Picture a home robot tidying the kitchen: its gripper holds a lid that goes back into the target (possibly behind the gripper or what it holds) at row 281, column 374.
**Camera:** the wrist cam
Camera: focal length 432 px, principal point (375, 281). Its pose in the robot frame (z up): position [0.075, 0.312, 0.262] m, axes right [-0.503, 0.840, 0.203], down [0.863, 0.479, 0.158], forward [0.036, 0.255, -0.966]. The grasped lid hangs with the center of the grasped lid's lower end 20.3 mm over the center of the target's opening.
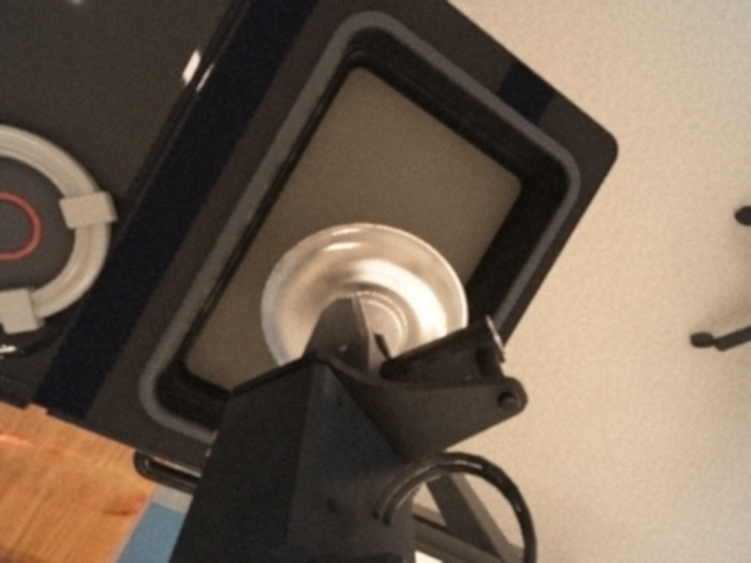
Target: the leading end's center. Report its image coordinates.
(364, 322)
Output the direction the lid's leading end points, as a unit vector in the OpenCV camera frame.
[0.02, -0.40, 0.91]
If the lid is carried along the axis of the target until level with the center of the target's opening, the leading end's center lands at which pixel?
(357, 312)
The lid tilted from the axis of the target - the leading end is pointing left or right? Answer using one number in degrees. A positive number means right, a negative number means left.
12.2
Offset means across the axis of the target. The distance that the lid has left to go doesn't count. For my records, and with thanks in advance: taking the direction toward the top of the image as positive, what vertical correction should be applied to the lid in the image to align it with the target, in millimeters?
+15.6 mm
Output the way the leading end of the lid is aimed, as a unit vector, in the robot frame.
[-0.32, 0.05, -0.94]
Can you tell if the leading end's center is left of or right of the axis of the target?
Left
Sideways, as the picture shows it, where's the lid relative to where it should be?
Too far left
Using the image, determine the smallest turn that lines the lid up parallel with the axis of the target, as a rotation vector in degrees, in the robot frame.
[-3, -19, 0]
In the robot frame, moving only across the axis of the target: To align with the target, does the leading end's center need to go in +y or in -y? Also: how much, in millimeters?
0.1 mm -y
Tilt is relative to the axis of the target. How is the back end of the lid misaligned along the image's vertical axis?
Tilted down
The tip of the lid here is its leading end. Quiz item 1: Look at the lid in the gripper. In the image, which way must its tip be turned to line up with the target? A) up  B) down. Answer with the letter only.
B
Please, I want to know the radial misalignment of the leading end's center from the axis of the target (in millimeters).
18.1
